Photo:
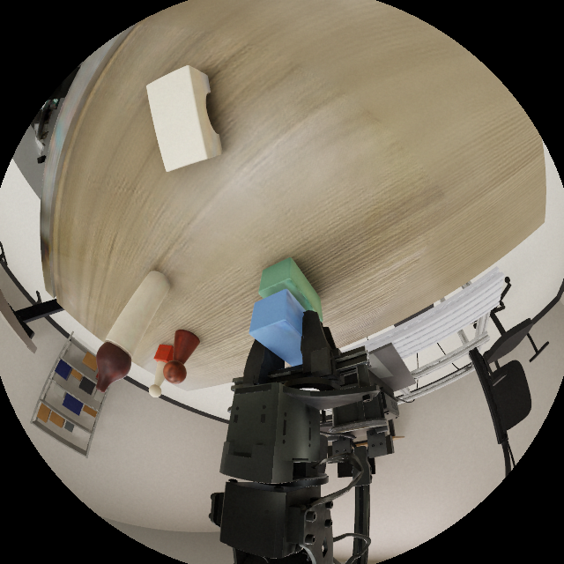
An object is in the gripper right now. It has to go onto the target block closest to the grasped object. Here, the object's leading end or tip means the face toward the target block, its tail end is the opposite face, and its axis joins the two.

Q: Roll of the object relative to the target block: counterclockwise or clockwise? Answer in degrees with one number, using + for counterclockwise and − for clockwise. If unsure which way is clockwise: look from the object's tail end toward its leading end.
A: -1
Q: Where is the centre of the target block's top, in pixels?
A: [292, 308]
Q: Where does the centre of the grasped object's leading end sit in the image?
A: [292, 318]
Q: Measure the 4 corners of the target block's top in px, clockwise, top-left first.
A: [256, 293], [287, 277], [324, 321], [296, 332]
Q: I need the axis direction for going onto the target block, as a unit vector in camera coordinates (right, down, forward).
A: [0.05, -0.65, 0.76]
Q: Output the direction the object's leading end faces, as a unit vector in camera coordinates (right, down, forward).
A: [0.04, -0.65, 0.76]
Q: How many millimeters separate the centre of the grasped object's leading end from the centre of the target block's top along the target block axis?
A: 10.9 mm
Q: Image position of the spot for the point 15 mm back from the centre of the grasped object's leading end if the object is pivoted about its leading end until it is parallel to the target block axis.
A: [291, 334]
